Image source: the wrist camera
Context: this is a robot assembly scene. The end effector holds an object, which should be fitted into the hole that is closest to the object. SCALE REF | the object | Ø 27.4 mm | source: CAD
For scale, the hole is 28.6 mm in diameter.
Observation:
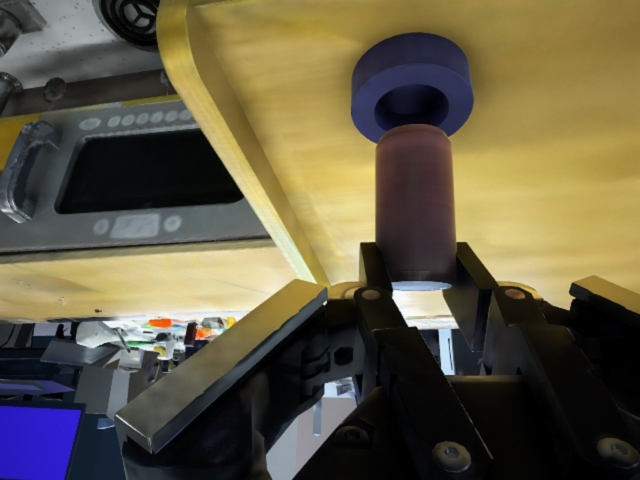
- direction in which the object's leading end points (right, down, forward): [0.03, -0.97, 0.24]
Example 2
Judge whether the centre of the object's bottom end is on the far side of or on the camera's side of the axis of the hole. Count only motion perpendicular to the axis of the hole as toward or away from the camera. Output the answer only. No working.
camera's side
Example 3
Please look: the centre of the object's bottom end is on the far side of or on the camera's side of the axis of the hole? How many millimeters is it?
camera's side, 3.0 mm
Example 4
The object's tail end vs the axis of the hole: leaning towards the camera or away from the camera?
away
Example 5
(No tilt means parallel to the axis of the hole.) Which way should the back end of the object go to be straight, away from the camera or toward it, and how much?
Toward the camera, 13 degrees.
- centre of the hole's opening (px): [411, 111]
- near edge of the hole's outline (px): [409, 84]
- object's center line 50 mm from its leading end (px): [415, 274]
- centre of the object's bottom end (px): [412, 139]
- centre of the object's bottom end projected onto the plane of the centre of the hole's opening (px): [410, 106]
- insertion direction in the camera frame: [0.04, -0.89, 0.45]
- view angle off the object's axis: 64°
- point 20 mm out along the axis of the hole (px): [413, 153]
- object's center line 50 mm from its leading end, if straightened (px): [420, 264]
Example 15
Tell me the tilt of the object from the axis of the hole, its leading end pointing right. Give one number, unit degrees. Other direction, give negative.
2
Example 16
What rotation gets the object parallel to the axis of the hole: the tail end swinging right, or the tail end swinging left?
right
